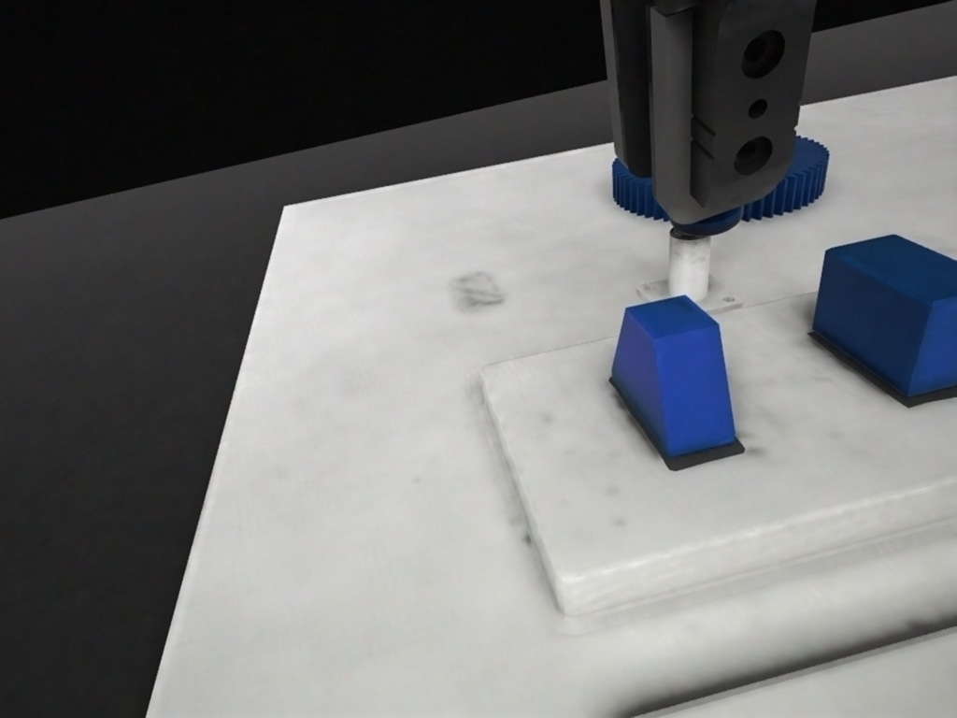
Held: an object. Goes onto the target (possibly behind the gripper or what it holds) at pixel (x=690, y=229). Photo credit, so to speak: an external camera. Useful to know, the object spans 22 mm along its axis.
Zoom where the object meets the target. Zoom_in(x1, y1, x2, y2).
zoom_in(640, 170, 770, 300)
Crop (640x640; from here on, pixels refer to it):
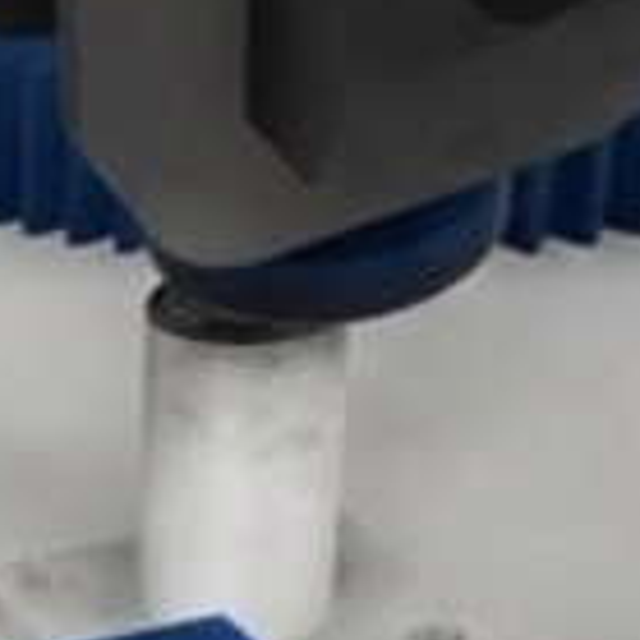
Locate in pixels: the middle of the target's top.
(248, 293)
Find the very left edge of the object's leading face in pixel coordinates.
(143, 236)
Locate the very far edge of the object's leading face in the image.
(323, 129)
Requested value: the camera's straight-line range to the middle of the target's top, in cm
13.9 cm
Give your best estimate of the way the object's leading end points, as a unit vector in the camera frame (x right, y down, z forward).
[0.24, 0.67, 0.70]
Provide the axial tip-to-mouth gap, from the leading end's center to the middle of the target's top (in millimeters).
2.1 mm
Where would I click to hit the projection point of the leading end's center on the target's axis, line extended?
(250, 246)
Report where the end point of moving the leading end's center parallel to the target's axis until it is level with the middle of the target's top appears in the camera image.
(318, 274)
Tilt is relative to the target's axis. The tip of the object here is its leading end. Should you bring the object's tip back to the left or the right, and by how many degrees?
The left, 2°
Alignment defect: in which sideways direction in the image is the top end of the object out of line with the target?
Left
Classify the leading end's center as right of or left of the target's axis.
Right
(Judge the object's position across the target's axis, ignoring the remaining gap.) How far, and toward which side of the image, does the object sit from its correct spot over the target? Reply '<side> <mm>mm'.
right 2.8mm
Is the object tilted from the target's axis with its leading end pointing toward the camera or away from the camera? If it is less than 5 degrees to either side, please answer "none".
Away
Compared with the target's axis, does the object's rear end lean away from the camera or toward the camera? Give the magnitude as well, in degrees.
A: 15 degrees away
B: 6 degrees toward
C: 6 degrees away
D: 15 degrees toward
D
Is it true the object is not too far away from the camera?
No
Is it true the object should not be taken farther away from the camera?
Yes
